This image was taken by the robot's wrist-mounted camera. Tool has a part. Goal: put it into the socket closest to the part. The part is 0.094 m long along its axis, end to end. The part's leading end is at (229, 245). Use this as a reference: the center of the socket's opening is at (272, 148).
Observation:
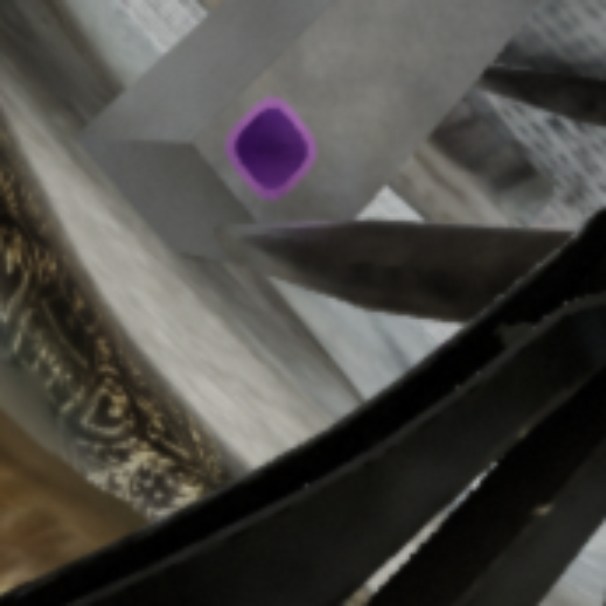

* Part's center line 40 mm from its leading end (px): (465, 273)
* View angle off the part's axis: 37 degrees
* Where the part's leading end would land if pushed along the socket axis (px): (220, 243)
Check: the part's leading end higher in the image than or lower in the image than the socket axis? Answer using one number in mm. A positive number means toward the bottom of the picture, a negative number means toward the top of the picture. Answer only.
13.4
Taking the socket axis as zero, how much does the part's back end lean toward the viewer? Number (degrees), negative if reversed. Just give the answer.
-10
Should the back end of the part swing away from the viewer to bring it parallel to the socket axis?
No
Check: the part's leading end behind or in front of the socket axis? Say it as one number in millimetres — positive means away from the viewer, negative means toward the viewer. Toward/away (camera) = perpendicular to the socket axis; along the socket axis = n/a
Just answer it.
-6.3
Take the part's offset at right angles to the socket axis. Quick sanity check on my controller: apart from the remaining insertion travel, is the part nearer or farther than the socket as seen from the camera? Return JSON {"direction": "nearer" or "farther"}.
{"direction": "nearer"}
